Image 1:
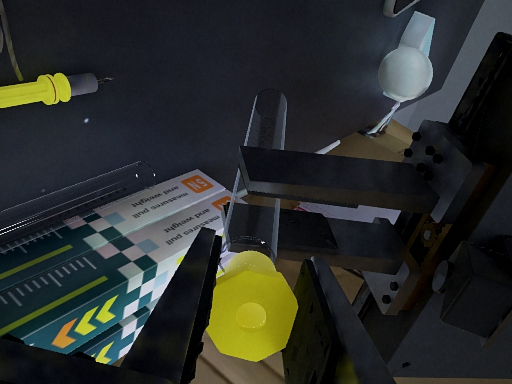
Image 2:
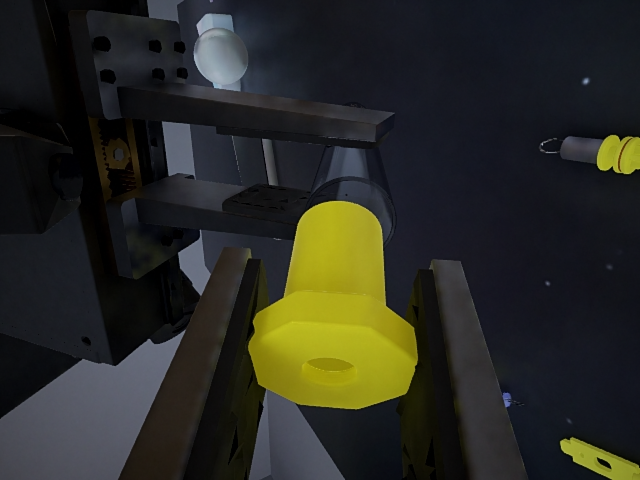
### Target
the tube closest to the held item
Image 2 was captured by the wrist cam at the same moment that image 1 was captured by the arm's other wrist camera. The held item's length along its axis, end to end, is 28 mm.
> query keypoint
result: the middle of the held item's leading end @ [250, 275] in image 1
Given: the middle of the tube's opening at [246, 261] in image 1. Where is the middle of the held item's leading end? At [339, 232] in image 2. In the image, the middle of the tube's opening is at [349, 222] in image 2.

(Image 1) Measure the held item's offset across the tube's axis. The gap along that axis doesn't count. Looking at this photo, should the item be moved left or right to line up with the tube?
It should be moved left.

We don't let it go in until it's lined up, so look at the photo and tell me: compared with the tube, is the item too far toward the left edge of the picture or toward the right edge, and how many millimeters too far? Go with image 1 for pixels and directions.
Toward the right edge, 1.9 mm

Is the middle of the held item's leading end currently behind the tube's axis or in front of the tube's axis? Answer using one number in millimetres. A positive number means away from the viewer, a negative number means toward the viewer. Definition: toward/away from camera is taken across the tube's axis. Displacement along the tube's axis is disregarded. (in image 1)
+0.4

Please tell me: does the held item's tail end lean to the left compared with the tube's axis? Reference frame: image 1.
No

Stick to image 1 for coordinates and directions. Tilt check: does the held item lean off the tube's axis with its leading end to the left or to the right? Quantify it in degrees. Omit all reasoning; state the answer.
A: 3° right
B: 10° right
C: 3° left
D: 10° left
C

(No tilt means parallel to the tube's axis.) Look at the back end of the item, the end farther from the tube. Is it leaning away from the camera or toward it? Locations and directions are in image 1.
Toward it

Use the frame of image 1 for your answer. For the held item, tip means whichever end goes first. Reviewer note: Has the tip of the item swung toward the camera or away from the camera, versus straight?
The tip has swung 20° away from the camera.
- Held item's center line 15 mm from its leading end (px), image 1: [250, 295]
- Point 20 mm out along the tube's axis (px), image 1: [239, 306]
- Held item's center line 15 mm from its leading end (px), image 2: [334, 296]
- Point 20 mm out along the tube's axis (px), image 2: [348, 269]
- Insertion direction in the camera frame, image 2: [0.08, -0.41, 0.91]
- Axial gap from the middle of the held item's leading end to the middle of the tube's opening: 5.8 mm
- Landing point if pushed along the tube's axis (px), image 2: [340, 221]
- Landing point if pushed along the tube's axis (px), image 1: [252, 262]
